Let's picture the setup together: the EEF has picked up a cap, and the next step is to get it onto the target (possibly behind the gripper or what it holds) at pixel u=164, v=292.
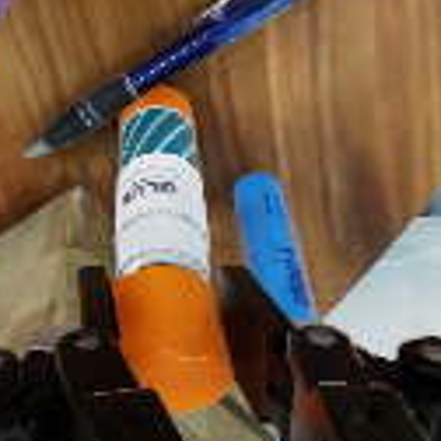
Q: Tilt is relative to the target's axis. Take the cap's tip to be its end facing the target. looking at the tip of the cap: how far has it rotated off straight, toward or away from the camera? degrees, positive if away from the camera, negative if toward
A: -10°
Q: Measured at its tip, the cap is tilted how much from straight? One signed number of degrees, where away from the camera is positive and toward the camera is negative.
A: -10°
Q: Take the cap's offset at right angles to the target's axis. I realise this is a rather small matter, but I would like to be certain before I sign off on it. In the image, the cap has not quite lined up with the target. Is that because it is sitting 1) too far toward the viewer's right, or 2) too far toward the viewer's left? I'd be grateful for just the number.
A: 2
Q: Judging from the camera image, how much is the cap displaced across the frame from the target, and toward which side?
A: 2 mm toward the left
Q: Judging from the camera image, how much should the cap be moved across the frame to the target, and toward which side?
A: 2 mm toward the right
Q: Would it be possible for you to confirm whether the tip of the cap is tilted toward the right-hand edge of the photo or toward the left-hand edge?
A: It is tilted toward the left-hand edge.
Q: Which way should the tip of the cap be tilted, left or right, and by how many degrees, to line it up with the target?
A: Right, 7 degrees
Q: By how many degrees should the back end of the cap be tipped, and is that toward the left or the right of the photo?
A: 7°, toward the left.
